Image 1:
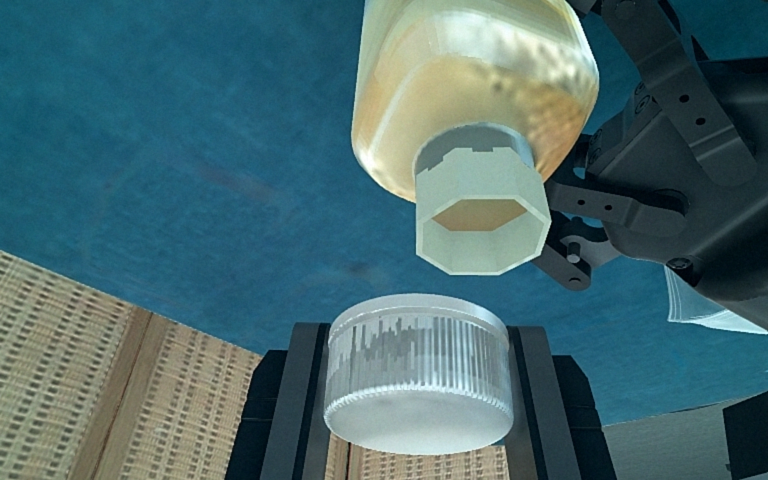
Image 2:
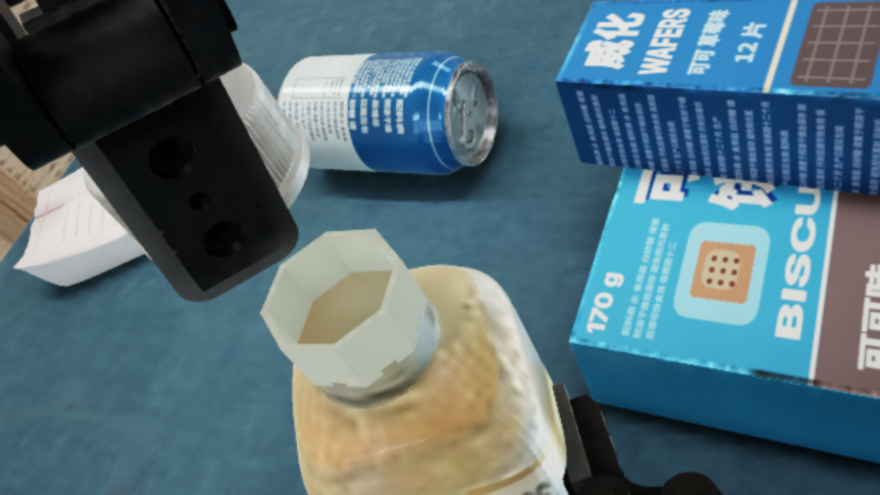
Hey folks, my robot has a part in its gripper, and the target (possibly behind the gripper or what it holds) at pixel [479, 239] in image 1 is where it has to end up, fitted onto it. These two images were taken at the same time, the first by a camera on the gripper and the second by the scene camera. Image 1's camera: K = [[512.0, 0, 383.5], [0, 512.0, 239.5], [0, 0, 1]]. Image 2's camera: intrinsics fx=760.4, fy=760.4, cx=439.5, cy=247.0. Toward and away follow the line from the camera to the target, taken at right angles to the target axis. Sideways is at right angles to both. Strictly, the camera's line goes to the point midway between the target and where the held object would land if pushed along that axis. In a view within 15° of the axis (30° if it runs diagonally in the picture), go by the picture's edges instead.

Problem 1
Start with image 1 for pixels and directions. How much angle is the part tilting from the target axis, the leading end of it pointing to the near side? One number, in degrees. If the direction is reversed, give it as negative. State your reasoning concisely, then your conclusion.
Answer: If it were straight, the part would be seen about 63° from end-on
It's seen about 62° from end-on
Its tail end leans 63 - 62 = 1° to the near side, so its leading end points to the far side
=> -1
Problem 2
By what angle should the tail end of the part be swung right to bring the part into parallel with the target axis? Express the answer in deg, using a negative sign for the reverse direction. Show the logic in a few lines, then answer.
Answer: Leading end at (417, 341)
10 mm back along its center line: (417, 387)
If it were straight, that would be at (417, 387)
The difference has a component of 0.3 px left
At about 5.11 px/mm, that's 0.3 / 5.11 = 0.1 mm
Its tail end leans asin(0.1 / 10) = 1° that way, so its leading end points right
=> 1
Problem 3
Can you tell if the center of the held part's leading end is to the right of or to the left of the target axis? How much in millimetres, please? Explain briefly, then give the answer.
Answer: Leading end at (417, 341), target at (479, 239)
Gap along the axis ≈ 23.2 mm
Pushed straight on, it lands at (417, 251)
Its miss has a component of 63.3 px left
Scale that way ≈ 4.36 px/mm
Offset = 63.3 / 4.36 = 14.5 mm
=> left, 14.5 mm
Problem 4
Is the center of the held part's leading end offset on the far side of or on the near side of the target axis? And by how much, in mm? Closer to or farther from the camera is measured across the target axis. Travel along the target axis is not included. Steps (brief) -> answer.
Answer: Image 1: leading end at (417, 341), target at (479, 239)
Image 2: leading end at (223, 191), target at (329, 286)
Let g be the gap along the axis, d the offset away from image 1's camera, and s the offset to the right in image 1
s ≈ -14.5 mm
In image 1 it looks 19.8 mm out along the axis: 0.79 g + 0.61 d + 0.05 s = 19.8
In image 2 it looks -4.1 mm across the axis (right is positive): -1.0 d + 0.04 s = -4.1
Solving: g = 23.3 mm, d = 3.5 mm
=> far side, 3.5 mm
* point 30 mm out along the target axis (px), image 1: (492, 362)
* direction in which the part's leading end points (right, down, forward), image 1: [0.04, -0.78, 0.63]
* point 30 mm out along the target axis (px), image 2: (249, 188)
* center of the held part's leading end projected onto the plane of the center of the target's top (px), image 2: (284, 262)
